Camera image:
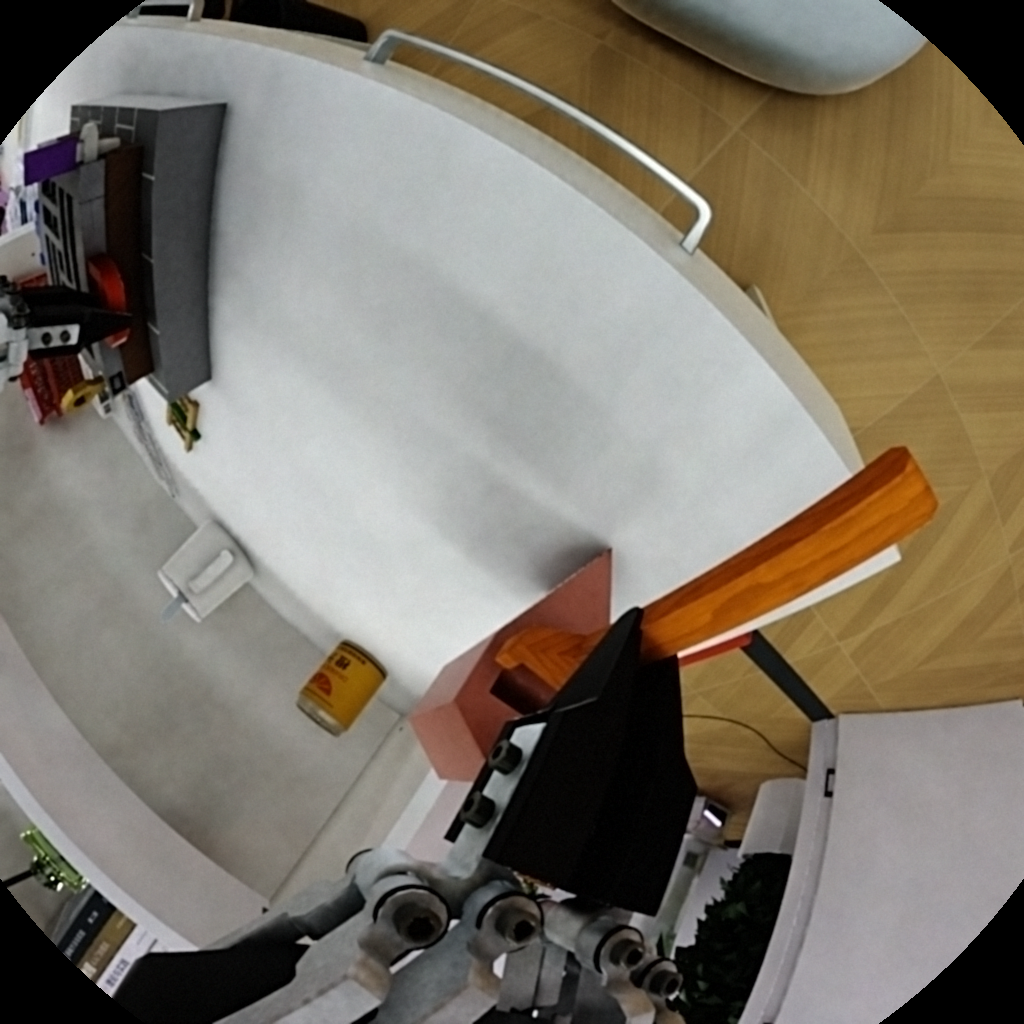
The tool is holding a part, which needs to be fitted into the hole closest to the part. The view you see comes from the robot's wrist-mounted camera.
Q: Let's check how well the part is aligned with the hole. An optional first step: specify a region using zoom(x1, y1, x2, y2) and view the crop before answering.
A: zoom(340, 310, 900, 870)
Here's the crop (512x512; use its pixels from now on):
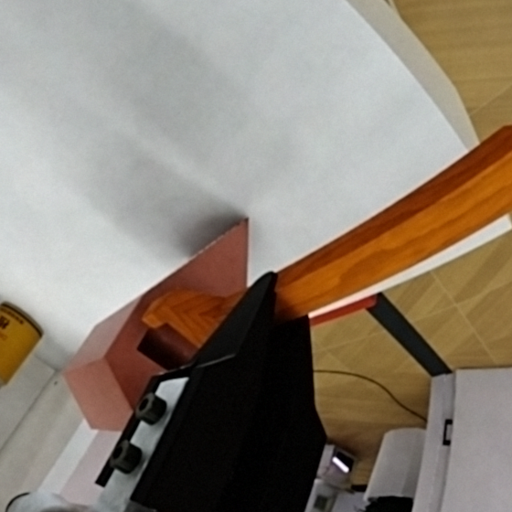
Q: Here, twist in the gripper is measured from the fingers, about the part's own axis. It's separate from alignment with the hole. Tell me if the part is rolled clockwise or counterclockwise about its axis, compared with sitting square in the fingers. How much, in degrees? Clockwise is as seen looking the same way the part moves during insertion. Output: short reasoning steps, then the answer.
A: Across its leading end, its midline runs from [146, 310] to [214, 365]
Square in the fingers, that would run from [144, 313] to [216, 361]
So it's rolled about 5° clockwise
So: clockwise, 5°
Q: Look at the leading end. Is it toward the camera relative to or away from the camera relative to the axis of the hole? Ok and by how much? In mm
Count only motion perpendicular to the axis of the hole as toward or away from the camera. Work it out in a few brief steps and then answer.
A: Leading end at [181, 338], hole at [180, 363]
Gap along the axis ≈ 7.5 mm
Pushed straight in, it lands at [170, 343]
Its miss has a component of 2.4 px toward the camera
Scale that way ≈ 2.45 px/mm
Offset = 2.4 / 2.45 = 1.0 mm
So: toward, 1.0 mm
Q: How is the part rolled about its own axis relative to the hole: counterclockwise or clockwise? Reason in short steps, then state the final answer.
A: Across its leading end, its midline runs from [146, 310] to [214, 365]
Matched to the hole, that would run from [145, 312] to [215, 362]
So it's rolled about 4° clockwise
So: clockwise
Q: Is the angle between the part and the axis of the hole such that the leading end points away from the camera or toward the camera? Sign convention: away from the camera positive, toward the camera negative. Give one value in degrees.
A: 1
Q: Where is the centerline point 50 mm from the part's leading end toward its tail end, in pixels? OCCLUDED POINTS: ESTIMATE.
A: [285, 295]
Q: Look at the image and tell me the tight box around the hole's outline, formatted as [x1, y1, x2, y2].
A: [136, 326, 220, 398]
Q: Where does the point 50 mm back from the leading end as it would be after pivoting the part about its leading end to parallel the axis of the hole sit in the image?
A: [286, 293]
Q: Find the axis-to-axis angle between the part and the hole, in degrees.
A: 1°
